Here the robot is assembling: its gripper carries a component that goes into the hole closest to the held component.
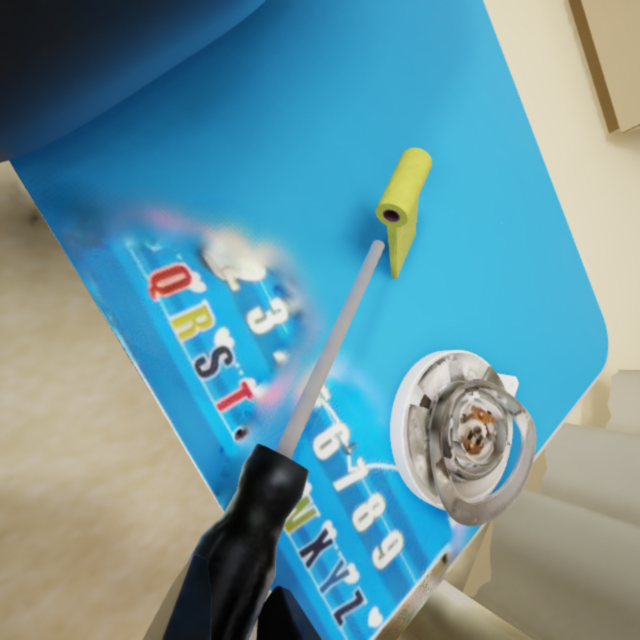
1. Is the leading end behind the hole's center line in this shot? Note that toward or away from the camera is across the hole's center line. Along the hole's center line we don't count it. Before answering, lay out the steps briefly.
Leading end at (378, 244), hole at (391, 215)
Gap along the axis ≈ 22.3 mm
Pushed straight in, it lands at (394, 209)
Its miss has a component of 7.1 px toward the viewer
Scale that way ≈ 1.29 px/mm
Offset = 7.1 / 1.29 = 5.5 mm
=> no
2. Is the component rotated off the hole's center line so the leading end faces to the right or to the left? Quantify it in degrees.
0°
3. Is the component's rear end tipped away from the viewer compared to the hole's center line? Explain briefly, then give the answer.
If it were straight, the component would be seen about 57° from end-on
It's seen about 47° from end-on
Its rear end leans 57 - 47 = 10° toward the viewer, so its leading end points away from the viewer
=> no
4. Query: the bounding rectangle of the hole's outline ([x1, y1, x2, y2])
[383, 210, 398, 221]
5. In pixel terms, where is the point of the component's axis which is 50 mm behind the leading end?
(341, 326)
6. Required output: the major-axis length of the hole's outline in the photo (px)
15 px
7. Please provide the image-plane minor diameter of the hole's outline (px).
10 px
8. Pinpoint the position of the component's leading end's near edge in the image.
(380, 240)
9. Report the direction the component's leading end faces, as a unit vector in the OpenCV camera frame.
[0.39, -0.80, 0.46]
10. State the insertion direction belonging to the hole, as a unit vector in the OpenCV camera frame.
[0.41, -0.85, 0.31]
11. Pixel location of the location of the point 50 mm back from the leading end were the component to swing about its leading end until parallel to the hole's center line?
(338, 333)
